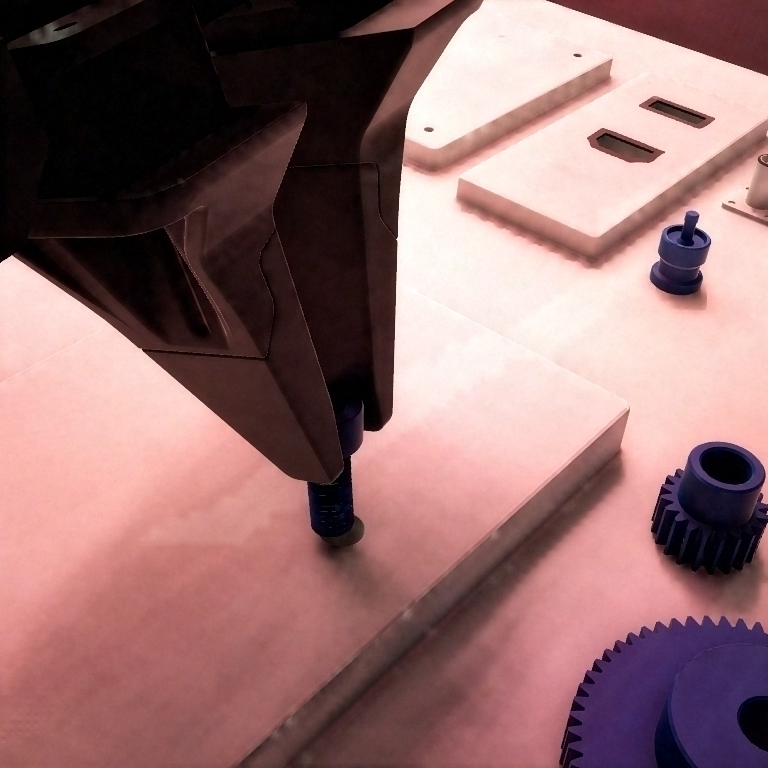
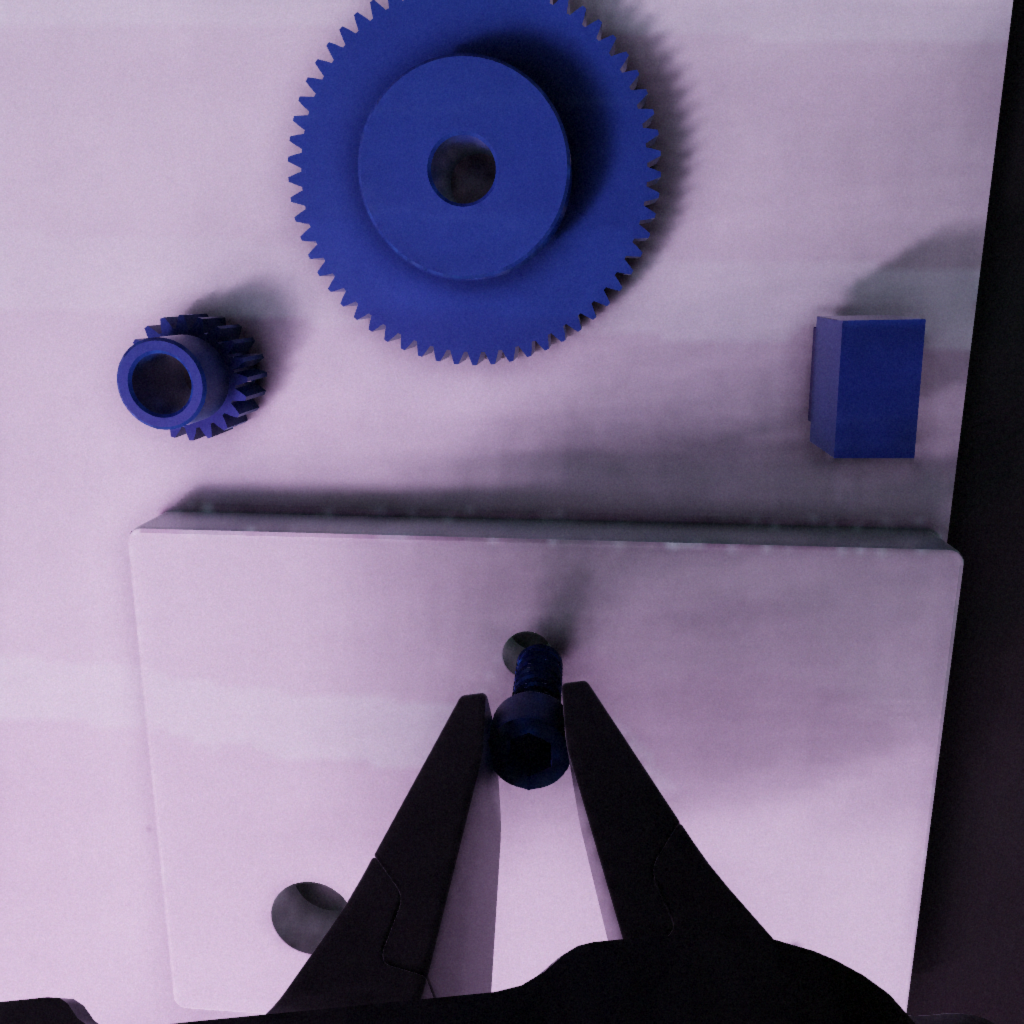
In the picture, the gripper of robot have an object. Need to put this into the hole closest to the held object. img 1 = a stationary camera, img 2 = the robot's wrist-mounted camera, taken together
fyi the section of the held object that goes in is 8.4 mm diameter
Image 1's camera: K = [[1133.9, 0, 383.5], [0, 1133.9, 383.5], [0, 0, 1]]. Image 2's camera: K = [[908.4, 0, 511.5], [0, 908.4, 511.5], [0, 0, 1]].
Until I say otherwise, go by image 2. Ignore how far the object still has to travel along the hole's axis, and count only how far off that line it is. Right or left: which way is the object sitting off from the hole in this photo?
right

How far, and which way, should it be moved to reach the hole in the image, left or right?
2 mm left

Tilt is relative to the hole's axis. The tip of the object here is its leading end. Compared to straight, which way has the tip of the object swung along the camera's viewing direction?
Toward the camera
